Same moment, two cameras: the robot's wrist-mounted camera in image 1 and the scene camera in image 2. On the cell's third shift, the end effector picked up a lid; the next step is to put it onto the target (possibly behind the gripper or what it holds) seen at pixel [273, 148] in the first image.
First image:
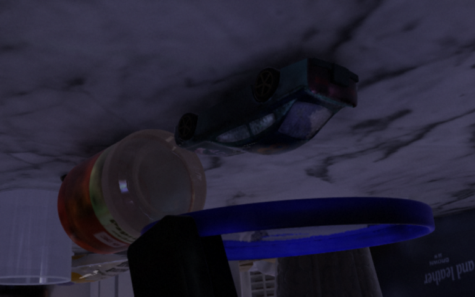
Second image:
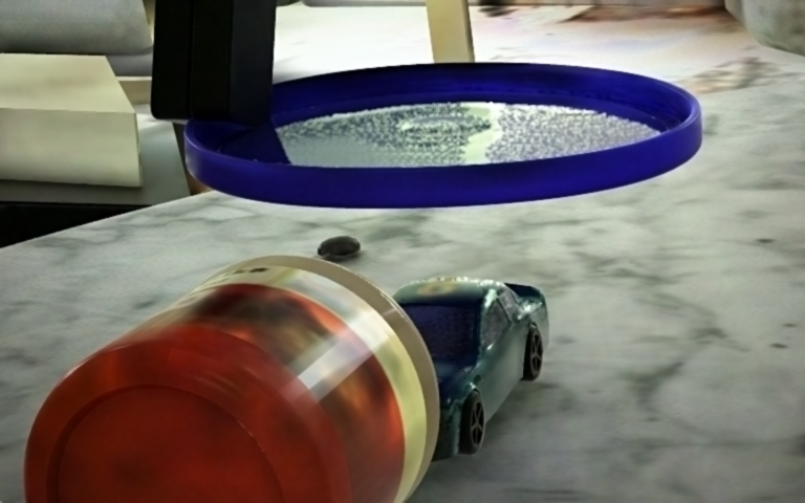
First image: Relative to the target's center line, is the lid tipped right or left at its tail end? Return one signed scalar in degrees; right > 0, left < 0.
0
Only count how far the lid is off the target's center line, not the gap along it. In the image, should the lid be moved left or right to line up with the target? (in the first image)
Left
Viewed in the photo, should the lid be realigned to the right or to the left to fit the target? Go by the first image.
Left
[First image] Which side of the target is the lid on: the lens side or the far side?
the far side
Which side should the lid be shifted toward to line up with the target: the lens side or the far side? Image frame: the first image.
the lens side
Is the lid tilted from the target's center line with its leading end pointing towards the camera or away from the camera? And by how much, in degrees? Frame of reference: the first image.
towards, 2 degrees
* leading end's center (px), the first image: (283, 222)
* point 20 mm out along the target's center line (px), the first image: (279, 209)
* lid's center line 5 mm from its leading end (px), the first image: (284, 238)
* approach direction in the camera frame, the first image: [-0.06, -0.95, 0.32]
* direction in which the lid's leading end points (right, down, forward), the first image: [-0.07, -0.96, 0.29]
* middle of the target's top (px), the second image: (443, 285)
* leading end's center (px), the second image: (443, 151)
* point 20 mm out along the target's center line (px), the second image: (436, 173)
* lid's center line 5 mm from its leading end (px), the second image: (442, 122)
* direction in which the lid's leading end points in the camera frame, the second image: [0.05, 0.96, 0.27]
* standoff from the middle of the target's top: 23.9 mm
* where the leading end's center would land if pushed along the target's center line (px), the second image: (451, 286)
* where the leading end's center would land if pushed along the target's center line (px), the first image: (276, 150)
